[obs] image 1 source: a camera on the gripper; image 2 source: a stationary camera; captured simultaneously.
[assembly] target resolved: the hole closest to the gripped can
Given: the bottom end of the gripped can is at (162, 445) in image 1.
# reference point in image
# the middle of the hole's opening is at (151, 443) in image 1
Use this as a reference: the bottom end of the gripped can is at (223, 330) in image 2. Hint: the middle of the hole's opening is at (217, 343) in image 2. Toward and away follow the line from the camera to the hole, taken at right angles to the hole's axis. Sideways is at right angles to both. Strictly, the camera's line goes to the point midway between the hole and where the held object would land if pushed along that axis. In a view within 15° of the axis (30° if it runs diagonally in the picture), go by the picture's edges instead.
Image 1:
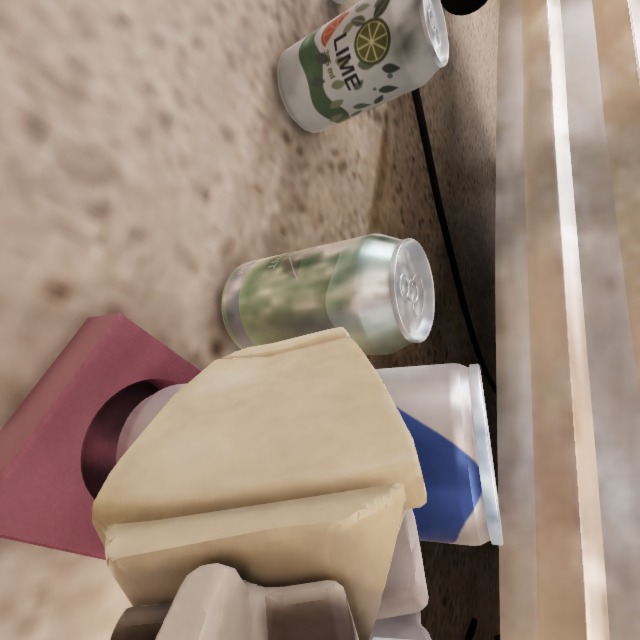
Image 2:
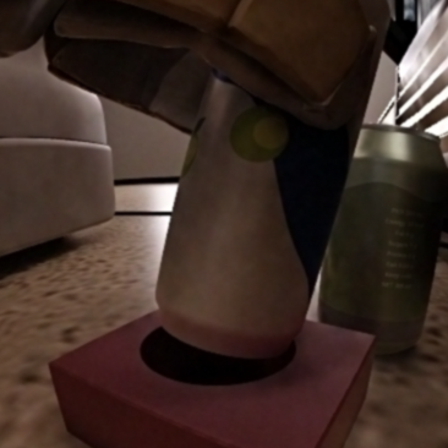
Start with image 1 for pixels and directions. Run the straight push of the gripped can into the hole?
Not yet. Tilt the gripped can's tail end 9° toward the bottom of the picture and 10° toward the viewer, pivoting on its leading end. Move the gripped can 0.24 cm toward the viewer. Then slide it straight in.
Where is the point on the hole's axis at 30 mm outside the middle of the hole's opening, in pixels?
(191, 453)
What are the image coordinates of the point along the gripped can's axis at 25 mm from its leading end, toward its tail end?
(207, 446)
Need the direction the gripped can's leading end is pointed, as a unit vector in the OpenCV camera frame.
[-0.91, 0.13, 0.38]
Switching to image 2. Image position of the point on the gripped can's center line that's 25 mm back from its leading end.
(240, 263)
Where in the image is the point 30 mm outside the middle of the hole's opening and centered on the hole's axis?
(217, 263)
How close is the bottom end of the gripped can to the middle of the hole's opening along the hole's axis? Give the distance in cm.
0.54 cm
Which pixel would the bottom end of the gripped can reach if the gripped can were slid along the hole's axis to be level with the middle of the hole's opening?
(224, 344)
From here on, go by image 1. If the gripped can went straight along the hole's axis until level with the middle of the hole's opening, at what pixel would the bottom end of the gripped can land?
(156, 444)
